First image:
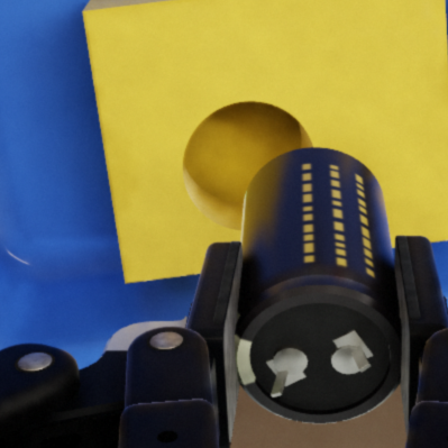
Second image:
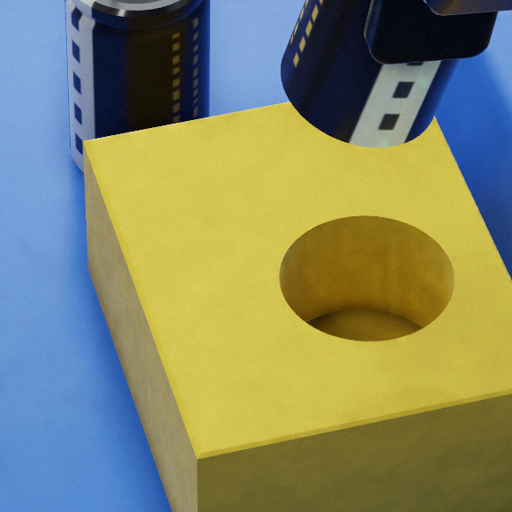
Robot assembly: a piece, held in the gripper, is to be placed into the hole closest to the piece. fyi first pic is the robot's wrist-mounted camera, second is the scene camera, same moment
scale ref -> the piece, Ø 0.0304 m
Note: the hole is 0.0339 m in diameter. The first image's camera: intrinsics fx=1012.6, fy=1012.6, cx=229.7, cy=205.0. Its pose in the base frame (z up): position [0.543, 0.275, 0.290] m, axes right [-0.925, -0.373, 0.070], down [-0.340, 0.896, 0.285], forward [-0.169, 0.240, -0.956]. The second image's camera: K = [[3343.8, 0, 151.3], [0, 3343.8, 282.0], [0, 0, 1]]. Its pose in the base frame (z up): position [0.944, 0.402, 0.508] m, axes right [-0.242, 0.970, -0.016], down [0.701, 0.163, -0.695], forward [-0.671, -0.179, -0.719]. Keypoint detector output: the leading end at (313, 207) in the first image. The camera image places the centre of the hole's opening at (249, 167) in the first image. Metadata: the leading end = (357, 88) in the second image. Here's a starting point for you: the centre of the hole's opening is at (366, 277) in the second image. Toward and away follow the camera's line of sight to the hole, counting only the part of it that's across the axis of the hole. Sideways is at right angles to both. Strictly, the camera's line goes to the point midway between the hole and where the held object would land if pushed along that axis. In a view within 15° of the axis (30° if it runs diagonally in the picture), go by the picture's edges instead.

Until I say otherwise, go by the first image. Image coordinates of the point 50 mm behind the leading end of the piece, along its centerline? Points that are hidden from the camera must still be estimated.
(319, 353)
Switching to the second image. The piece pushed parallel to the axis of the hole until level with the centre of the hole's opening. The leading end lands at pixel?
(351, 240)
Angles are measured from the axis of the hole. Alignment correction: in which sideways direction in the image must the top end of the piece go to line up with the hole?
Left
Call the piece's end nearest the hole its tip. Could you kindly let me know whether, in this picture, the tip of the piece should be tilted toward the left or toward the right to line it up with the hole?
The tip should be tilted toward the right.
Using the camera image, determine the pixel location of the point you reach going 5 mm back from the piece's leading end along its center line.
(364, 71)
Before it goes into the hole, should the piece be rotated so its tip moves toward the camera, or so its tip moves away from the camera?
It should be rotated so its tip moves toward the camera.
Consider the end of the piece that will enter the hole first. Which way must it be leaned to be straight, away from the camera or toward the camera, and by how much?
Toward the camera, 4°
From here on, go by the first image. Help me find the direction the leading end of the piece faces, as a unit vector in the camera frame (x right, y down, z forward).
[0.05, -0.50, 0.86]
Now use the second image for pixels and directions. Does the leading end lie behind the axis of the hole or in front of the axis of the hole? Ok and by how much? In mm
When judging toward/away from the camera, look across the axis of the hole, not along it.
Behind, 9.9 mm
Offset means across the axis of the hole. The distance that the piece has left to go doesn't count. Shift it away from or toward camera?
Toward
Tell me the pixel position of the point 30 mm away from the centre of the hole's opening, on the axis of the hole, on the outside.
(371, 166)
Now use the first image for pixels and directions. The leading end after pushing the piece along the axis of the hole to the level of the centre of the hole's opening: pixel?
(290, 162)
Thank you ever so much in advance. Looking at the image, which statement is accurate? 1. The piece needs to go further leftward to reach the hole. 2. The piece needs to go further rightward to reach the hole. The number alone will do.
1
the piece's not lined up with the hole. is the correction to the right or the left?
to the left
